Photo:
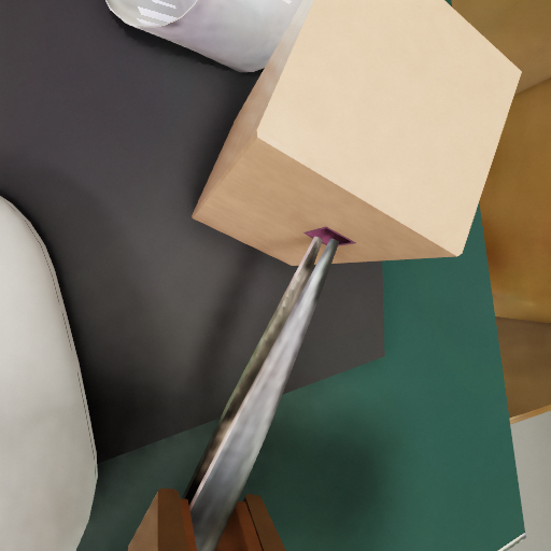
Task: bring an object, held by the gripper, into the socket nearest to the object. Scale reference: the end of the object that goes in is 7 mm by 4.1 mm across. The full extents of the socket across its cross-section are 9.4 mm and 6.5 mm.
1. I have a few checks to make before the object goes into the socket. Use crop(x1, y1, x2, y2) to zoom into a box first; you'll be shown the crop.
crop(230, 220, 410, 400)
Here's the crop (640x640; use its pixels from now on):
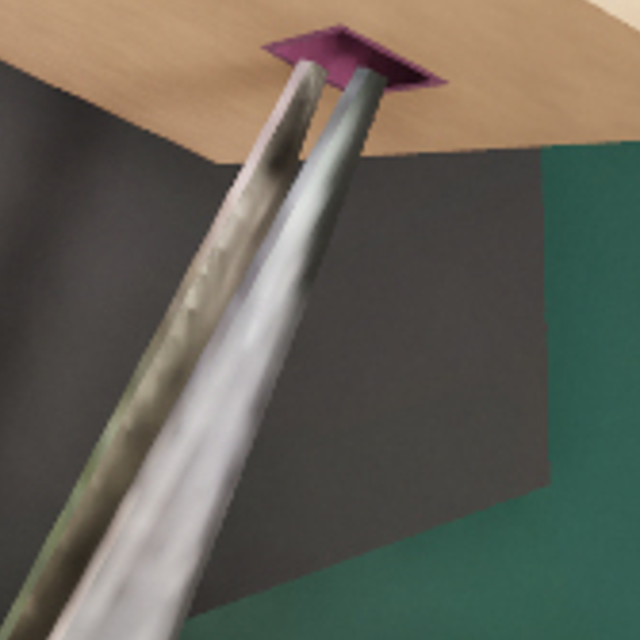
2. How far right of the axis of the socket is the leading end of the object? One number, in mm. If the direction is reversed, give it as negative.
0
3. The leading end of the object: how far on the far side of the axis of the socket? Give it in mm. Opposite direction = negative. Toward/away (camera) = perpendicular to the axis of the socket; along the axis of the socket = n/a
-1
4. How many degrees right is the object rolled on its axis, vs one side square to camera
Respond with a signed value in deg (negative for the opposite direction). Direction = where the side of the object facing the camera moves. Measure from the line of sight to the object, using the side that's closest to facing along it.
35
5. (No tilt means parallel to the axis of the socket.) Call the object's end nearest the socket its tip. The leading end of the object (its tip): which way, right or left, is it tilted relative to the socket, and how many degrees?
Right, 3°
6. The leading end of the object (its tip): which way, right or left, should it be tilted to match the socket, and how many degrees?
Left, 3°
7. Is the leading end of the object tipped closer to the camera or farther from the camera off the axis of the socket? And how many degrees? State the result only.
Closer, 6°
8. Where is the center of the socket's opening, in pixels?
(348, 64)
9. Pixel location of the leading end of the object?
(343, 68)
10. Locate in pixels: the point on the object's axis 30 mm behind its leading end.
(136, 527)
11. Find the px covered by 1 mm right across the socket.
16.7
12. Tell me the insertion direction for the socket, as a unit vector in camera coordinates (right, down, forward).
[0.37, -0.92, 0.13]
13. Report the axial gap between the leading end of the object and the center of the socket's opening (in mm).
0 mm
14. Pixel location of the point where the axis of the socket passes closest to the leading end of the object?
(345, 71)
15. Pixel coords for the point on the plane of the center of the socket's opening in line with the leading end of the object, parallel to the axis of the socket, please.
(346, 60)
